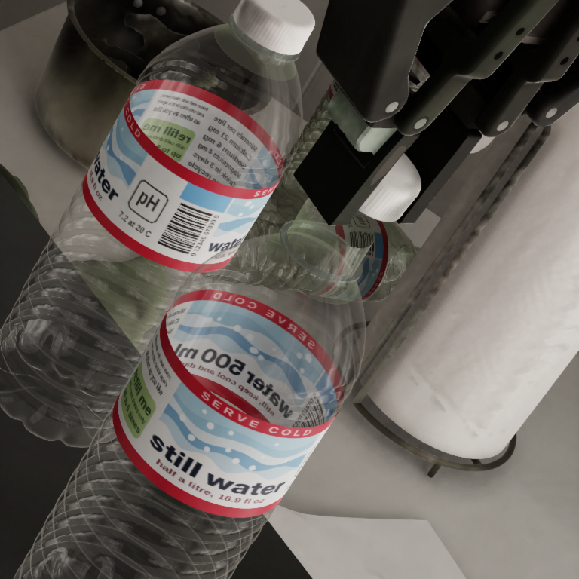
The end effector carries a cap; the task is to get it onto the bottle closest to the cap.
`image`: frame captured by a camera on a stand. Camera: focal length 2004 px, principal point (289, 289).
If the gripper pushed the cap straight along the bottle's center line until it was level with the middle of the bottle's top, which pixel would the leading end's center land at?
(328, 246)
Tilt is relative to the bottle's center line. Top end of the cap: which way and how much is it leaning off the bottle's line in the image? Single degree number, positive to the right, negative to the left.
7°
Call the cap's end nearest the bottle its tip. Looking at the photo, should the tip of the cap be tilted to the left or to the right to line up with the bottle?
To the right.
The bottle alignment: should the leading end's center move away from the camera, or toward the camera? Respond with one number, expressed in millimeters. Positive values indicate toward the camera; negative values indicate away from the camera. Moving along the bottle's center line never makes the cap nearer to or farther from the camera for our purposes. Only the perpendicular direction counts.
3.6
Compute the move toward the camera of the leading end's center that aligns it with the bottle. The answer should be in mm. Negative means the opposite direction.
3.6
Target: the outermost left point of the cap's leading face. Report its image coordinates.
(329, 160)
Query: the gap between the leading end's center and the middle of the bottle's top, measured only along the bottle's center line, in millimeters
23.3 mm
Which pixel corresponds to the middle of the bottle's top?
(322, 249)
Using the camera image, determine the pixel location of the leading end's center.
(365, 188)
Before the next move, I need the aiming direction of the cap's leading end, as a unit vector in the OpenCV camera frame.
[-0.55, 0.66, 0.52]
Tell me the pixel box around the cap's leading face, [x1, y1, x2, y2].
[327, 155, 402, 221]
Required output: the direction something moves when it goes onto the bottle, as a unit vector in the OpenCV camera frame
[-0.46, 0.74, 0.50]
